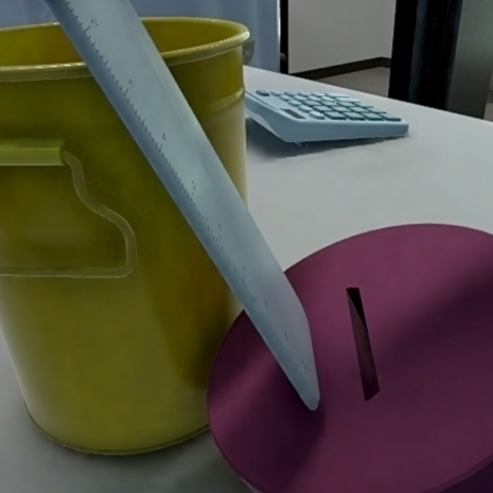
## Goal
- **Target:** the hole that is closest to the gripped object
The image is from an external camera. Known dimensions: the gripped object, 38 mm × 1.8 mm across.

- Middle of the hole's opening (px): (361, 336)
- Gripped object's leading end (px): (313, 363)
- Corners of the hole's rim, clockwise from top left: (345, 289), (358, 284), (381, 396), (364, 401)
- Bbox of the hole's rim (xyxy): [345, 284, 381, 401]
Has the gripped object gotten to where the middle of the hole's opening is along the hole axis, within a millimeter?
Yes
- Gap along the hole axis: 0.7 mm
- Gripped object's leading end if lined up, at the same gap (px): (360, 334)
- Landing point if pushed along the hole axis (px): (314, 365)
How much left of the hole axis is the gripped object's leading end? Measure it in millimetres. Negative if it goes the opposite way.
+13.9
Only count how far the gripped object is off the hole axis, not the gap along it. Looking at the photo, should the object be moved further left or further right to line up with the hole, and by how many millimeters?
Further right, 13.9 mm
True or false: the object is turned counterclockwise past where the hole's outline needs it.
True
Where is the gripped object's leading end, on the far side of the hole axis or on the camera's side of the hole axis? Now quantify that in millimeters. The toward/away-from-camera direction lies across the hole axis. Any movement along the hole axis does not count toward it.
1.2 mm to the camera's side
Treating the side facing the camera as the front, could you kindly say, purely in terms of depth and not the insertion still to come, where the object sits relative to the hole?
In front of it
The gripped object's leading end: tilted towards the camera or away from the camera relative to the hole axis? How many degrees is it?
1° towards
